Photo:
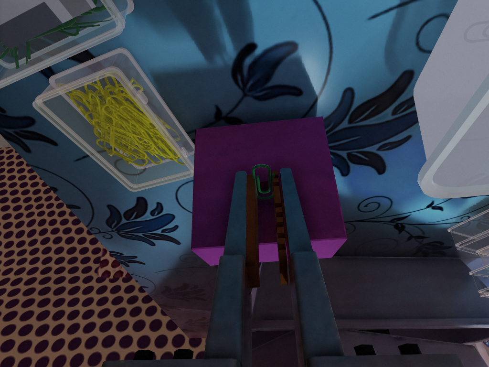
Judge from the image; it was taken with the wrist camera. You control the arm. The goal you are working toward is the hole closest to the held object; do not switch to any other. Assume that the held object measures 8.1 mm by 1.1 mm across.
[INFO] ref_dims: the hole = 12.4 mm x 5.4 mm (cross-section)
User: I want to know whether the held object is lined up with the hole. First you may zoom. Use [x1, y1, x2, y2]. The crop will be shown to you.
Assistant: [230, 150, 330, 250]
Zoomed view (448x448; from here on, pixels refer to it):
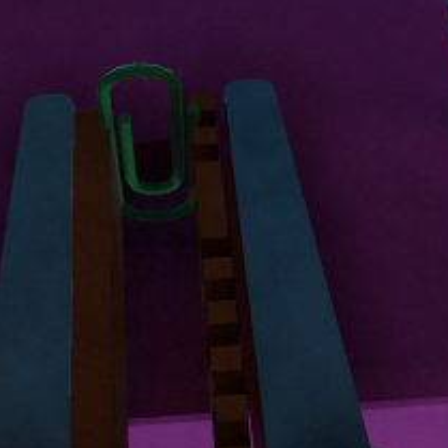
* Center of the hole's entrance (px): (128, 167)
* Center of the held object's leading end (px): (157, 218)
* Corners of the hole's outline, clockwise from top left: (64, 148), (188, 138), (193, 187), (67, 197)
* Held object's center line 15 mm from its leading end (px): (152, 149)
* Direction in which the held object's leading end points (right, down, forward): [0.09, 0.44, 0.89]
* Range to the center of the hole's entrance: 12.8 cm
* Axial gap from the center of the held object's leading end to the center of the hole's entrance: 1.4 mm
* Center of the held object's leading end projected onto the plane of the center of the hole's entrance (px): (158, 223)
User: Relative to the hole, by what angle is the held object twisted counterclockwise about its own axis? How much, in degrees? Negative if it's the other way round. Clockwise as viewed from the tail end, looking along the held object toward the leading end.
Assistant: -2
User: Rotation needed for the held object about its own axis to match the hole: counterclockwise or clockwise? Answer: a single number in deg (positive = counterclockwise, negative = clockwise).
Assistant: 2
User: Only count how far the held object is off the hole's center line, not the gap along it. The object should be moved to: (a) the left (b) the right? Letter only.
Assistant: a
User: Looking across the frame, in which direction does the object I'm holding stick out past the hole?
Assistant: To the right.
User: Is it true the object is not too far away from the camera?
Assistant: Yes
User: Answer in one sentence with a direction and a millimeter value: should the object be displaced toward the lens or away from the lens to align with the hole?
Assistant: It should be displaced 6.3 mm away from the lens.
